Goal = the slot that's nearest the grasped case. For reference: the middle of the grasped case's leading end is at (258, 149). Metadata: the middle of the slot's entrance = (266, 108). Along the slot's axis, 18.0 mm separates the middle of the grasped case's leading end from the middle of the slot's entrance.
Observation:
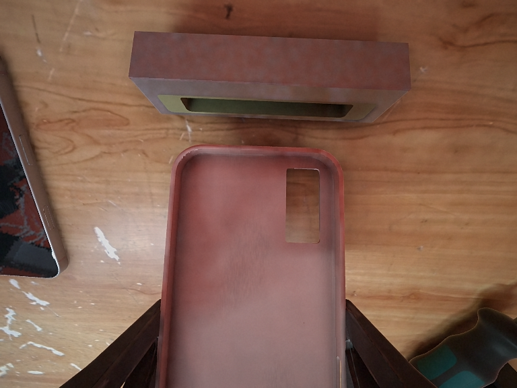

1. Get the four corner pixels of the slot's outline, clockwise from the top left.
(179, 97), (354, 104), (343, 117), (187, 111)
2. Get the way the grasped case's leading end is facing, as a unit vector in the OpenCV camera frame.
[0.03, -0.99, 0.11]
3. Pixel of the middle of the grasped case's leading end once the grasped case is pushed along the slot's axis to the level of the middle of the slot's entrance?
(260, 112)
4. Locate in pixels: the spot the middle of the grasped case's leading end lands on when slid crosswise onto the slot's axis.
(265, 146)
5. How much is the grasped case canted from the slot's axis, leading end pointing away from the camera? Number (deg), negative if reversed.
-1.3
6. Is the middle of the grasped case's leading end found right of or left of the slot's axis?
Left
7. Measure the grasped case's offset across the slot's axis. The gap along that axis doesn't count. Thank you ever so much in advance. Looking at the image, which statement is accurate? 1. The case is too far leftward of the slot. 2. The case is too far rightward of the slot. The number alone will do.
1
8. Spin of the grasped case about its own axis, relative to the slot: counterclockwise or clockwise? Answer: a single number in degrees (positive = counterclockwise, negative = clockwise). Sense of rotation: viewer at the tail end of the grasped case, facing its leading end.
-0.5
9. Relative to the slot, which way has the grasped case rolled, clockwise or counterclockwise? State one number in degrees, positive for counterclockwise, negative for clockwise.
-0.5
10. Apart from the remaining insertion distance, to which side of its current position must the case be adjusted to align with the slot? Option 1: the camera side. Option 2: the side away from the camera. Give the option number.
1
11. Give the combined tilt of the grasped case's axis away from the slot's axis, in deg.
1.4 degrees
